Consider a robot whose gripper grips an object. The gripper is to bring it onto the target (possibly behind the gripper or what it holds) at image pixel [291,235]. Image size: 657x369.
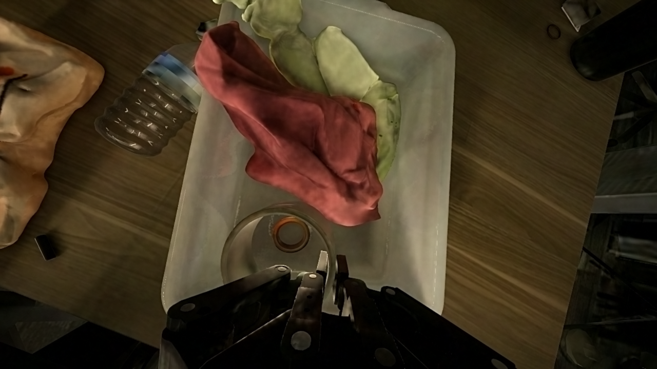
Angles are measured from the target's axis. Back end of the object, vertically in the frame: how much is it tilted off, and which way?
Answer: 9°, down
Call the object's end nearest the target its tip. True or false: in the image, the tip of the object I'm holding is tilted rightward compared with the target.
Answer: True
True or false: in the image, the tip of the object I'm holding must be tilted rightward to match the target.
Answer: False
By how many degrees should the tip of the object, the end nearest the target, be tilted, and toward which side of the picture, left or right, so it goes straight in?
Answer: 11° to the left
